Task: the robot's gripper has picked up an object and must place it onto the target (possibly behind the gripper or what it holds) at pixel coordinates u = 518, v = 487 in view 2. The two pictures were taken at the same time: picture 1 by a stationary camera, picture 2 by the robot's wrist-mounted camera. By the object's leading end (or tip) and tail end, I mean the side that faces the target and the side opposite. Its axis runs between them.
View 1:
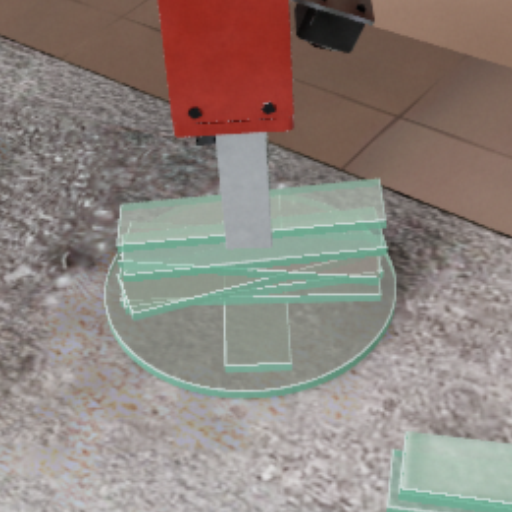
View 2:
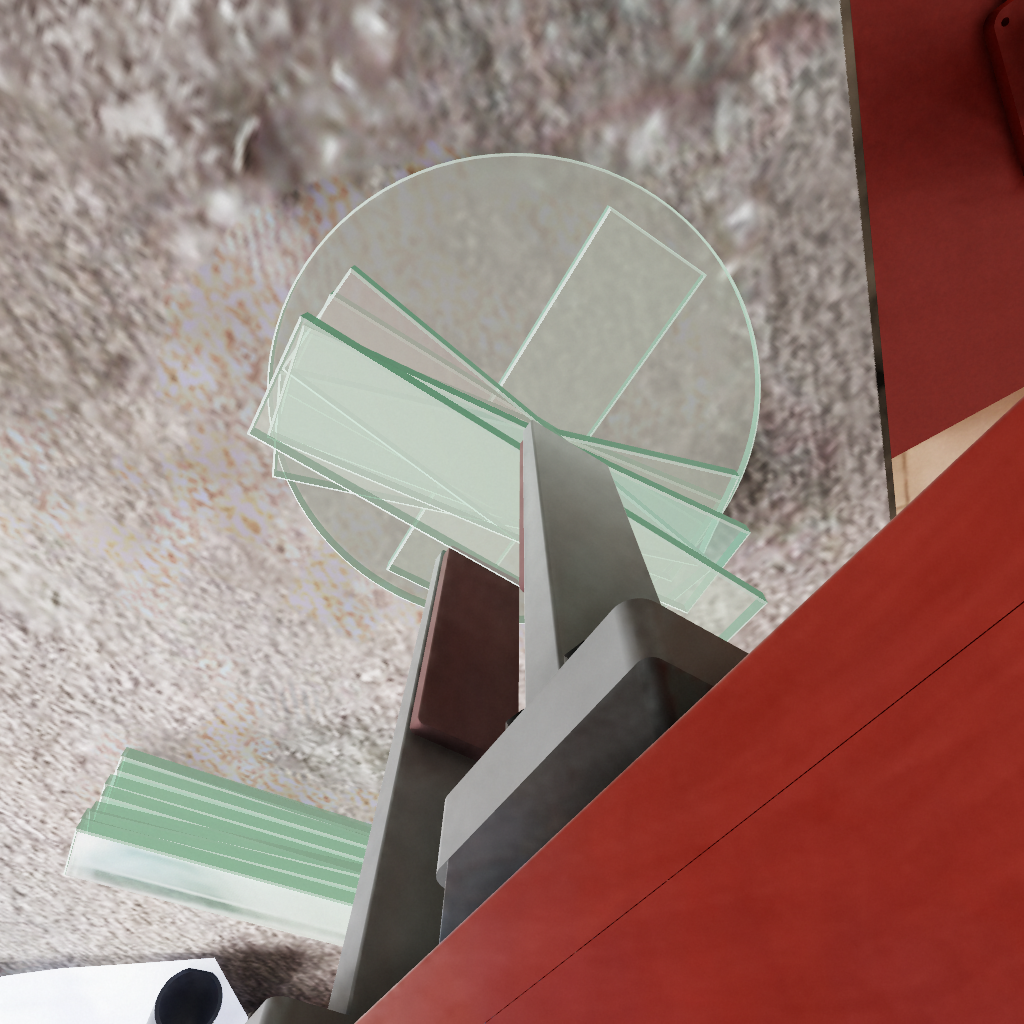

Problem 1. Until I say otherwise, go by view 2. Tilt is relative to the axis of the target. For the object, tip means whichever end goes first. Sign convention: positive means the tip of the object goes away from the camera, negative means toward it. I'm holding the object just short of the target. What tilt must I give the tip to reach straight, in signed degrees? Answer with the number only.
-2
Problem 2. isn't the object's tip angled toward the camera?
no
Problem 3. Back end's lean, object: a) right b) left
b
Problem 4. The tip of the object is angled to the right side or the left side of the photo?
It is angled to the right side.
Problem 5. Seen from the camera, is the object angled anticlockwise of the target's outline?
No
